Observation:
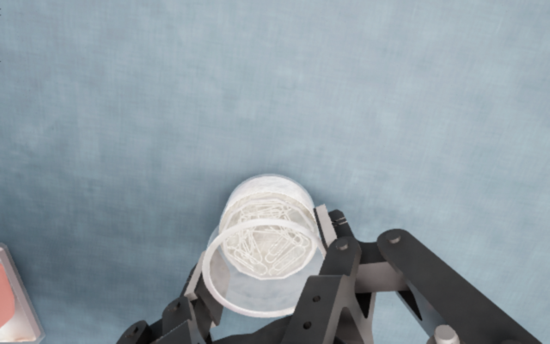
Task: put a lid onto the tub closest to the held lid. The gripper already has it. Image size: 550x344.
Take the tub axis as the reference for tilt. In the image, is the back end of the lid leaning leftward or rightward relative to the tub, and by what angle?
Rightward, 4°
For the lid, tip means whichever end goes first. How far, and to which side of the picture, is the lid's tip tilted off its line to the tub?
4° to the left
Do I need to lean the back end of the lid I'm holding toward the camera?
Yes.
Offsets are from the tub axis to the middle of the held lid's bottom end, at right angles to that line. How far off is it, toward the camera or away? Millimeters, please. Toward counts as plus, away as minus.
+3.3 mm
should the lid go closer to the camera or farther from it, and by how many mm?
farther from the camera, 3.3 mm
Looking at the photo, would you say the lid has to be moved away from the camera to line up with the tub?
Yes
